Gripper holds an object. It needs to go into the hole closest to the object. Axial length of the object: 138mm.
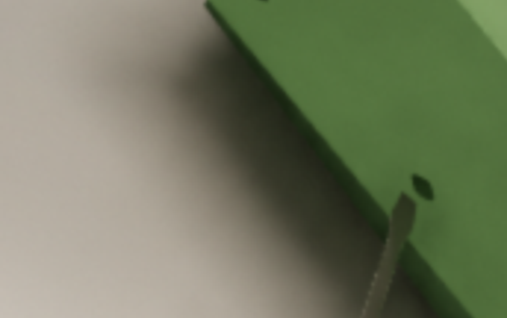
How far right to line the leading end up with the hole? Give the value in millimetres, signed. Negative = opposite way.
0.4
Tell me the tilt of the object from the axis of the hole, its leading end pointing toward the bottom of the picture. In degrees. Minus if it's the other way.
-15
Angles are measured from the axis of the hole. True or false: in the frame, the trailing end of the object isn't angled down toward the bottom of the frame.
False
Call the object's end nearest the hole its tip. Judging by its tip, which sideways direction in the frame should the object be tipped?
Right
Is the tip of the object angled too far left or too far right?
Too far left
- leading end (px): (409, 198)
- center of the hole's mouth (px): (422, 187)
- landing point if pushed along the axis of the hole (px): (421, 188)
